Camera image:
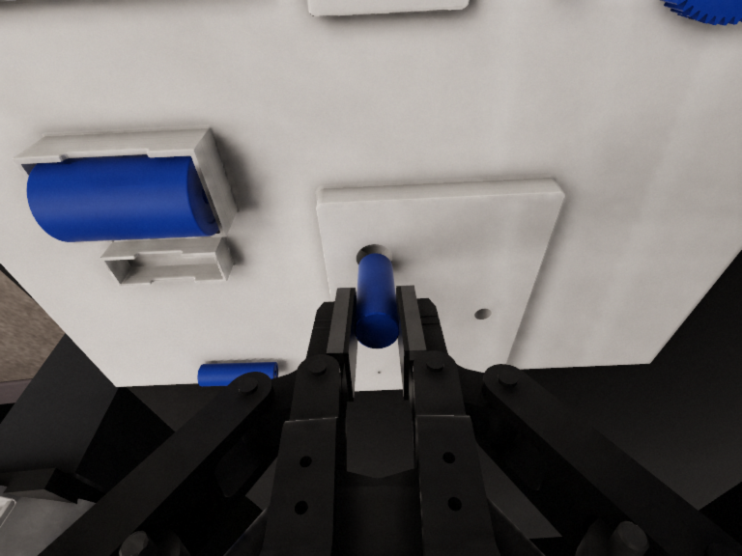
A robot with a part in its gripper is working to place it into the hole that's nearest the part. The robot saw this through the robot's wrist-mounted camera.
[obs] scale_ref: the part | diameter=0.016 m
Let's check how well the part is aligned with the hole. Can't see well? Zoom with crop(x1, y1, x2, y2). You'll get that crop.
crop(270, 190, 480, 400)
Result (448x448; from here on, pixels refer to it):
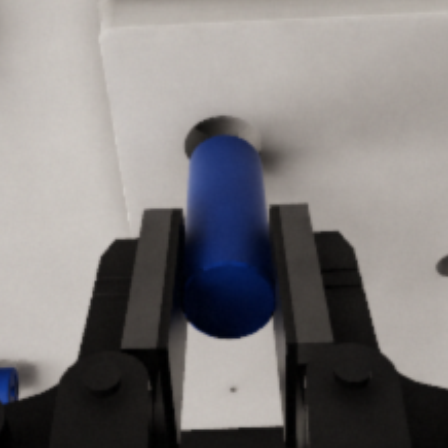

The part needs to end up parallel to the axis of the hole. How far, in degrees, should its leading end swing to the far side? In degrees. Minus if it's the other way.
-14

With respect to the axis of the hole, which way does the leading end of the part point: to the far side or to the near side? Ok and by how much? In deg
14 degrees to the far side

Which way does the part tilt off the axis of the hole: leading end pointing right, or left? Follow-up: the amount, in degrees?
1 degree right

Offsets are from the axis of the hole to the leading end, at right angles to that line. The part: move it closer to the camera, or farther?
Closer

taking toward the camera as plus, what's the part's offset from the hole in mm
-1.5 mm
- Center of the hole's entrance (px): (222, 146)
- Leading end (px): (225, 167)
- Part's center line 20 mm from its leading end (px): (226, 213)
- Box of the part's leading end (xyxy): [188, 134, 261, 199]
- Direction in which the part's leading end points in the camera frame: [0.00, -0.48, 0.88]
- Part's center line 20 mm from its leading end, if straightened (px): (228, 233)
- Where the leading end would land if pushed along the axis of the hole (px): (224, 151)
